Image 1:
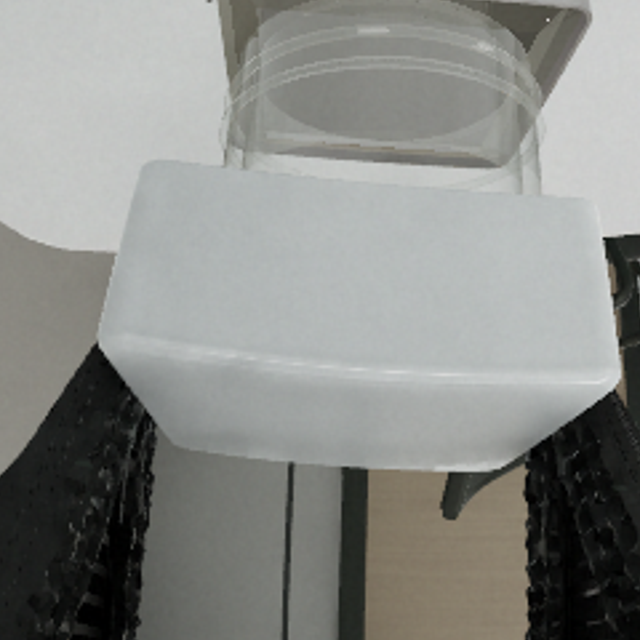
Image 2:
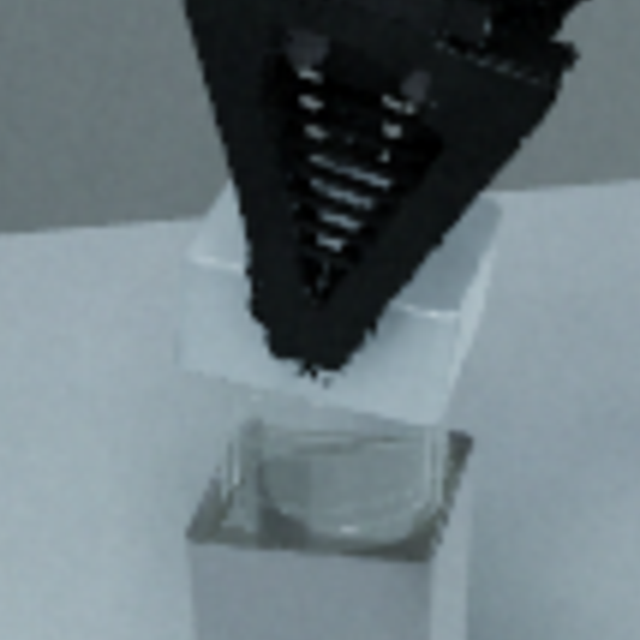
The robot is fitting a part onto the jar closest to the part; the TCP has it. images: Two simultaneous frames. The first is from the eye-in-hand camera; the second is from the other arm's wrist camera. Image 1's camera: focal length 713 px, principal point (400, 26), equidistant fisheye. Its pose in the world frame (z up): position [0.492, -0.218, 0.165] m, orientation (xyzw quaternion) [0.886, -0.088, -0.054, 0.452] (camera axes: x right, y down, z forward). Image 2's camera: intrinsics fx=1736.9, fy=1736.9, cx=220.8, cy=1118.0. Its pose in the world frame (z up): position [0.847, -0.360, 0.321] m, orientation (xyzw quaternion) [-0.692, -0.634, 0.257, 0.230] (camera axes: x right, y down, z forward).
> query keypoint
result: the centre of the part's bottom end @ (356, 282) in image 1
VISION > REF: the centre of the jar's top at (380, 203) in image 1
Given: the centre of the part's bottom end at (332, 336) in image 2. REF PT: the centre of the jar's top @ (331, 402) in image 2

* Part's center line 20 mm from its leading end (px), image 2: (346, 245)
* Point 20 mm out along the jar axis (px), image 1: (377, 323)
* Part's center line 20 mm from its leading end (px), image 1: (349, 405)
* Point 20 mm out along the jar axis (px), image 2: (330, 315)
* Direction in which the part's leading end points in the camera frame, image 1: [0.02, -0.71, 0.71]
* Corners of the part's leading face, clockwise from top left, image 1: (134, 153), (608, 197), (496, 352), (189, 326)
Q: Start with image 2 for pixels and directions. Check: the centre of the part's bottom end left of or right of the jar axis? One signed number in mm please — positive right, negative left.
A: +0.5
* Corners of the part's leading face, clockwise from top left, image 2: (239, 252), (484, 307), (436, 430), (168, 367)
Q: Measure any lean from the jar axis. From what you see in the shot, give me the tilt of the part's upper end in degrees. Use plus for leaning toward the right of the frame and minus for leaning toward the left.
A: 9°
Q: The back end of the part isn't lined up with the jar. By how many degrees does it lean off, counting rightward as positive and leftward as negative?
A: +9°
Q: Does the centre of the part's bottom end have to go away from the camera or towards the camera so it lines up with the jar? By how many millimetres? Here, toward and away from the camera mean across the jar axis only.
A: Towards, 3.4 mm
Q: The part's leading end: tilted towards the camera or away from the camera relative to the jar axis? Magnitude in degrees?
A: Away, 1°
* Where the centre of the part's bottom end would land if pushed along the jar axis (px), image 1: (359, 202)
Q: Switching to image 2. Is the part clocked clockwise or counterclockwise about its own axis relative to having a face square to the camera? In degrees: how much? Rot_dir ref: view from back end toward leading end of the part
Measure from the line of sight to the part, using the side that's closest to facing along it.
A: Clockwise, 9°
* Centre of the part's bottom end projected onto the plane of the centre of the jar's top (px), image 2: (333, 394)
